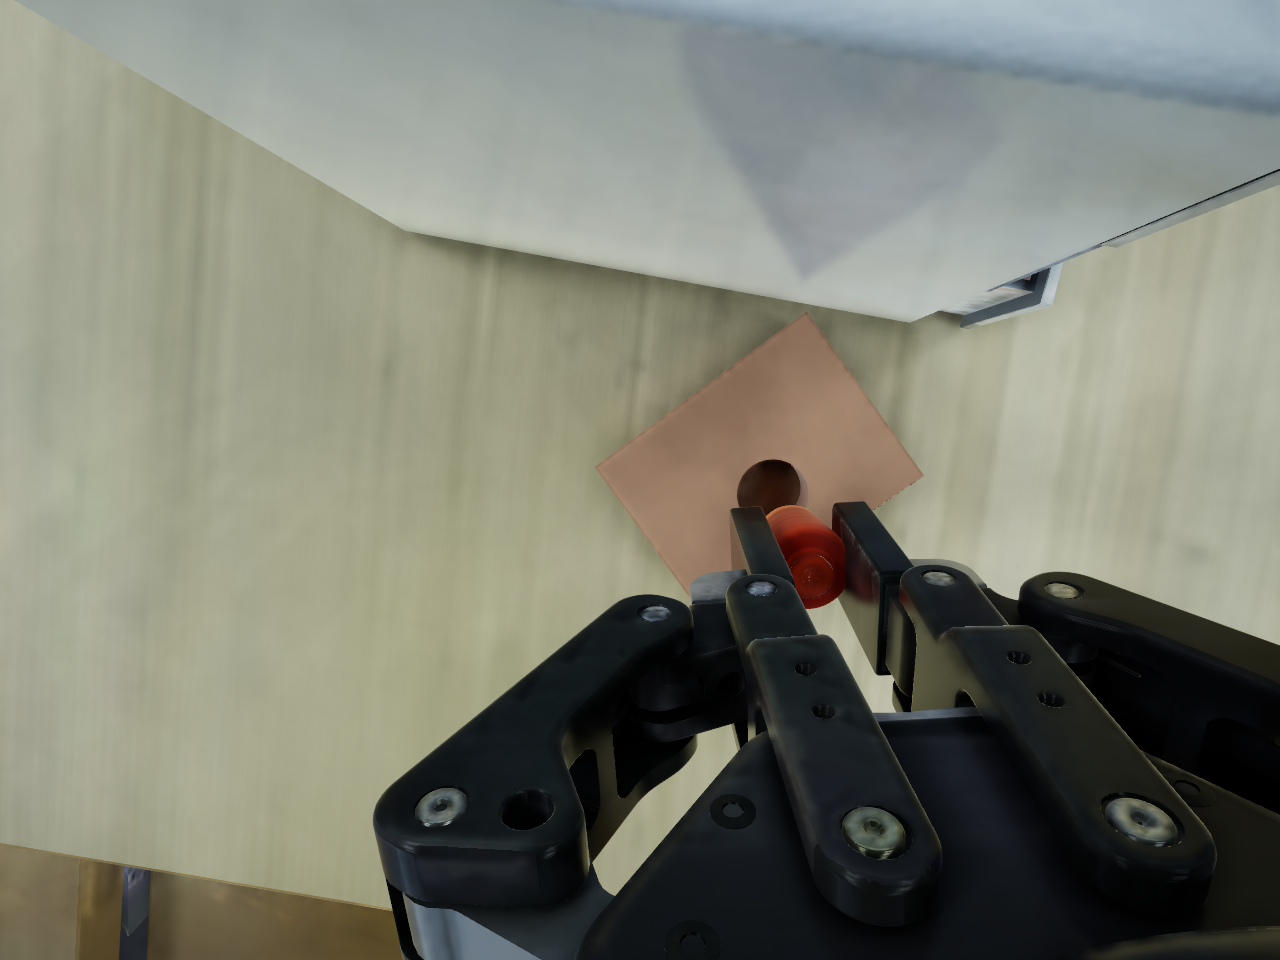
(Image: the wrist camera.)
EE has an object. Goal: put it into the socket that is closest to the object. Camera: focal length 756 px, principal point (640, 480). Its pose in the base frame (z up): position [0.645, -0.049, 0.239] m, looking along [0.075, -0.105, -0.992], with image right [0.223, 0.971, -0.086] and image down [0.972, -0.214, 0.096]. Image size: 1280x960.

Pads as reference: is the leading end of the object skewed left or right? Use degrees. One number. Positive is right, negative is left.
1

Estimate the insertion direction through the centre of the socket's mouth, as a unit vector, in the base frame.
[0.00, 0.00, -1.00]

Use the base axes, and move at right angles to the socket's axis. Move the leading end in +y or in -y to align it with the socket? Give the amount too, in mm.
-y, 0.9 mm

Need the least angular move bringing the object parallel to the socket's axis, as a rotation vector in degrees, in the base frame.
[2, -9, 0]

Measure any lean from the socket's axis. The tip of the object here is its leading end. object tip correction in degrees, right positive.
4

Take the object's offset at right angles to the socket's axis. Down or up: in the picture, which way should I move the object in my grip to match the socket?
up

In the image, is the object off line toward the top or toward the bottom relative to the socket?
Toward the bottom

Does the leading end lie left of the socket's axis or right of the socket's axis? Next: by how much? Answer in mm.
right, 2.7 mm

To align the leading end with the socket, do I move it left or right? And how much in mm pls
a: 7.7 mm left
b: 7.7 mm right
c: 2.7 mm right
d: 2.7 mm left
d

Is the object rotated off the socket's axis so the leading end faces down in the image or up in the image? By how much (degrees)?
up, 8 degrees

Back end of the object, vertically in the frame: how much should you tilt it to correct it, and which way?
8°, up

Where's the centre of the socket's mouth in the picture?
(772, 494)

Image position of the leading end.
(789, 535)

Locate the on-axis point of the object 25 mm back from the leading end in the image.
(809, 571)

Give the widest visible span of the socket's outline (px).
71 px

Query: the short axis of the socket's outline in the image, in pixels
70 px

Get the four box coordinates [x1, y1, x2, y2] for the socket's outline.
[737, 459, 808, 529]

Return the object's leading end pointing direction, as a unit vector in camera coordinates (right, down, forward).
[0.02, -0.24, 0.97]

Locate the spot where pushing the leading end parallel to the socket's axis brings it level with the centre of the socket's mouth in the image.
(782, 524)
